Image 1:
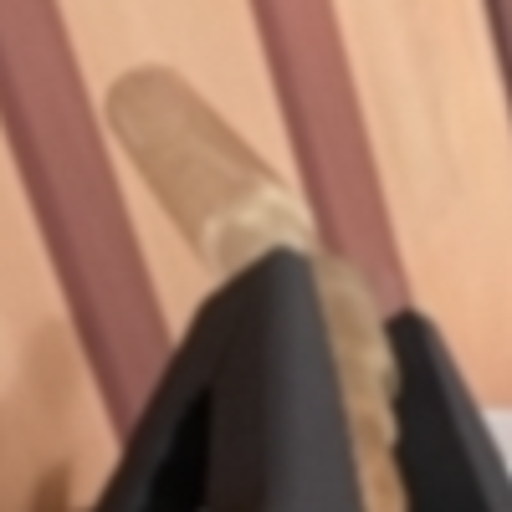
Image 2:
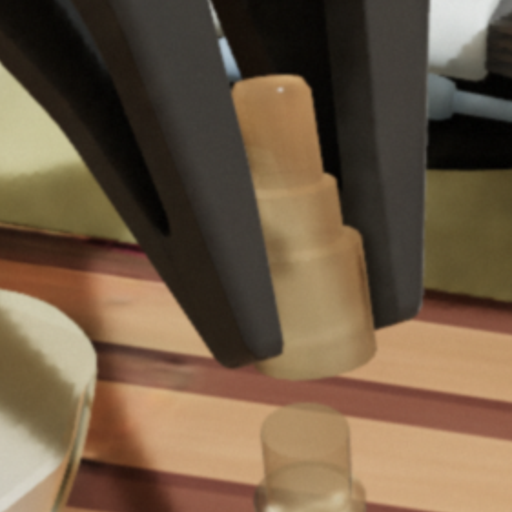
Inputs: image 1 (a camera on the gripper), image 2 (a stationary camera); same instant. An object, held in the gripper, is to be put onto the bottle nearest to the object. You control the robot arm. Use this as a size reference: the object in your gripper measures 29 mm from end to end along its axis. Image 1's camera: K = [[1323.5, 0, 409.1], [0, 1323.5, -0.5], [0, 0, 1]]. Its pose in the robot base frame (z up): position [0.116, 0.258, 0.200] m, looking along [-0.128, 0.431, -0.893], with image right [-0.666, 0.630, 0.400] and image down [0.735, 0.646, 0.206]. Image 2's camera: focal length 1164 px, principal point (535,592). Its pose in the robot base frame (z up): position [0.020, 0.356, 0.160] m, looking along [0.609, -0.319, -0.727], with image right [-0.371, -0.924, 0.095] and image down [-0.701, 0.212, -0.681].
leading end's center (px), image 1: (304,308)
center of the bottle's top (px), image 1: (287,277)
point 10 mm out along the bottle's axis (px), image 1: (318,314)
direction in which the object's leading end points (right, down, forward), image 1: [-0.24, -0.43, 0.87]
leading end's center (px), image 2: (315,355)
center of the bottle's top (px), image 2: (305,429)
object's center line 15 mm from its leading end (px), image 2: (293,222)
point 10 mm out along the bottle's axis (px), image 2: (301,360)
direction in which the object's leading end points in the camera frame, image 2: [0.05, 0.83, 0.55]
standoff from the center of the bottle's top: 10.1 mm
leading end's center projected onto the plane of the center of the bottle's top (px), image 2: (319,425)
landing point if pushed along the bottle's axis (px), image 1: (274,271)

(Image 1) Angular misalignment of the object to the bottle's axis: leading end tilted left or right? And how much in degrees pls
9° right

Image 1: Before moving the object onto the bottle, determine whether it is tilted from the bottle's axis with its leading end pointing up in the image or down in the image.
up

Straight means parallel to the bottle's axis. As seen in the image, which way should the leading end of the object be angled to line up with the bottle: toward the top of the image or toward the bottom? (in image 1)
bottom

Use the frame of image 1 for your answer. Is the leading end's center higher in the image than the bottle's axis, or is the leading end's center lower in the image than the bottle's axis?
higher

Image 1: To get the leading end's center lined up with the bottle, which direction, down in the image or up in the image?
down
